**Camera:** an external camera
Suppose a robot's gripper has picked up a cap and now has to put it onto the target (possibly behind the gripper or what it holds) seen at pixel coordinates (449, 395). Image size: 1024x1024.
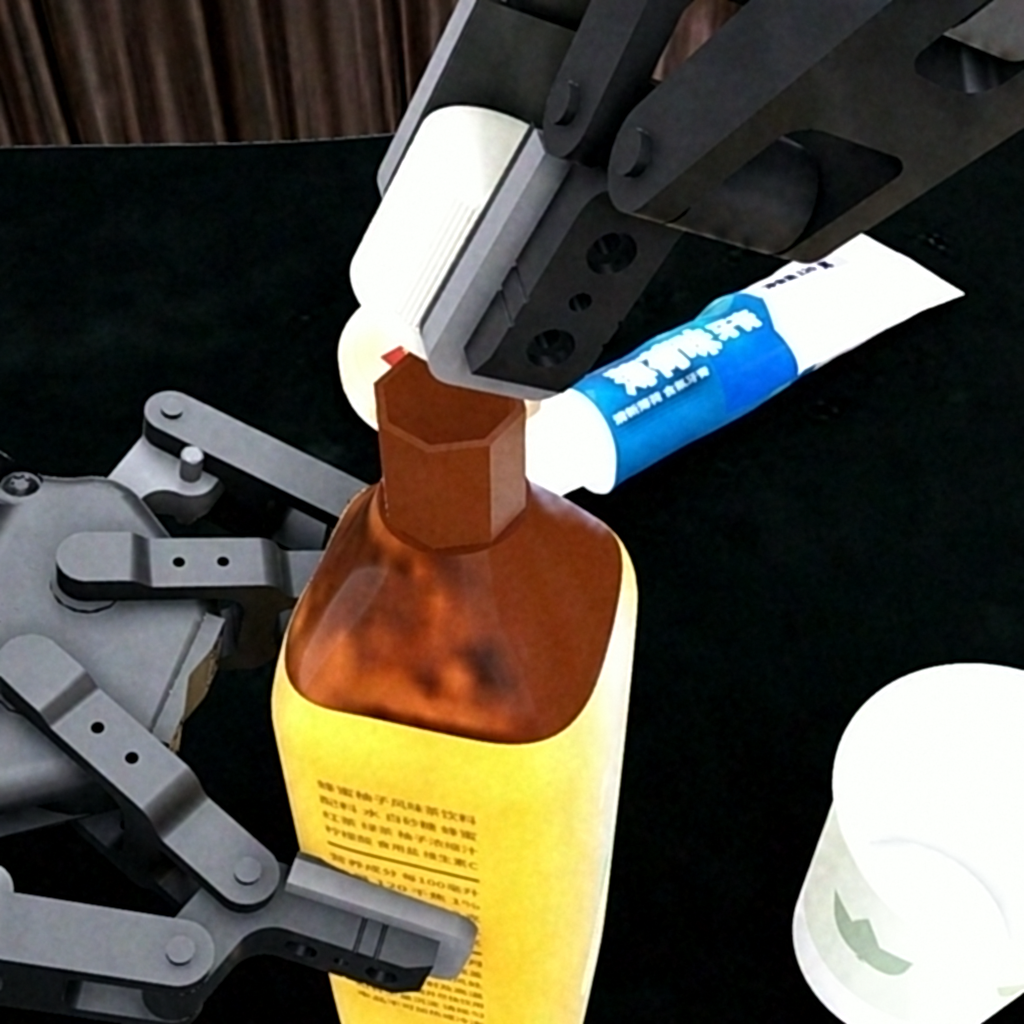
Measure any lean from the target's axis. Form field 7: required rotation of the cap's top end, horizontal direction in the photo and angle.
Left, 27°
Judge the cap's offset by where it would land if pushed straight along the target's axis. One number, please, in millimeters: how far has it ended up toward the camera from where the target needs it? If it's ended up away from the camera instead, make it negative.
-8 mm
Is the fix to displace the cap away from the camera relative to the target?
No
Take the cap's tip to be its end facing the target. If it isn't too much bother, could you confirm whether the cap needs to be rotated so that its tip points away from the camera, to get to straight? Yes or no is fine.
Yes
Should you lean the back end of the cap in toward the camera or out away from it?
toward
